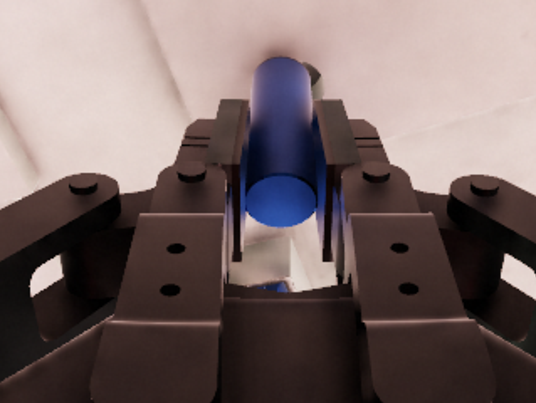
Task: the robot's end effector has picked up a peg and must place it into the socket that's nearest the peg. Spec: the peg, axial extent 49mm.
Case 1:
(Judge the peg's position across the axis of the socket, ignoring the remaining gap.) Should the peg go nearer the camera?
No

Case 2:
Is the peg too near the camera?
Yes

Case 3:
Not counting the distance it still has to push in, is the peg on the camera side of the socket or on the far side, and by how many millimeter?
On the camera side, 3.6 mm.

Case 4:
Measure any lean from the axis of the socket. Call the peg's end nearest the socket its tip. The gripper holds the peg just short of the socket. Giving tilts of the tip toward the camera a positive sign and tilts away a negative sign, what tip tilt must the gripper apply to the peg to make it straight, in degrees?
-4°

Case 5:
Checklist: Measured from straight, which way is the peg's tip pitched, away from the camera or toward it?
The tip is pitched 4° toward the camera.

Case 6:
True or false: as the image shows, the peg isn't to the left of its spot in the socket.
False
